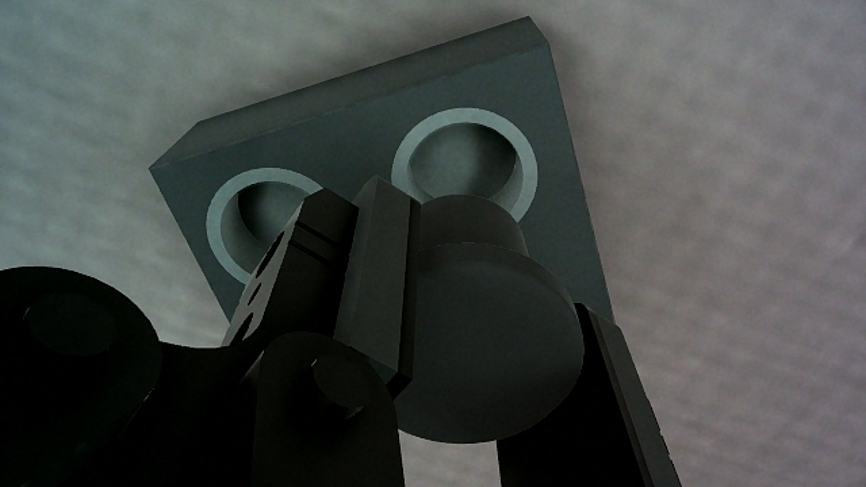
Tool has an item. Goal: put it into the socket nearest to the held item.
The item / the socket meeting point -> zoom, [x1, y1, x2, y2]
[240, 20, 610, 390]
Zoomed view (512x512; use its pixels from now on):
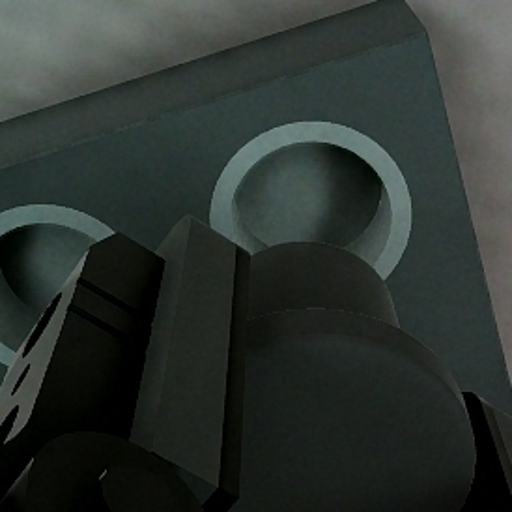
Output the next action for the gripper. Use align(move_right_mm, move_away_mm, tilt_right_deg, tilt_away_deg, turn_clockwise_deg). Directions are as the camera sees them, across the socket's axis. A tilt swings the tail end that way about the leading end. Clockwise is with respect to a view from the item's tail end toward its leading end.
align(2.0, 0.4, 0, -6, 0)
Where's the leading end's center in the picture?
(301, 317)
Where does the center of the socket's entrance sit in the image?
(310, 220)
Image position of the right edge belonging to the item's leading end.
(393, 310)
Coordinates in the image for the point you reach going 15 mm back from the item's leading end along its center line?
(307, 394)
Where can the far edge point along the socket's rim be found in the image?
(315, 293)
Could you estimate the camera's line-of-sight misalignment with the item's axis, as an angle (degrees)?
32.4 degrees
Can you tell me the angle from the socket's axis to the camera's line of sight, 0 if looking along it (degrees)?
21.2 degrees
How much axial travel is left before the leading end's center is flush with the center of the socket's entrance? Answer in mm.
31.6 mm
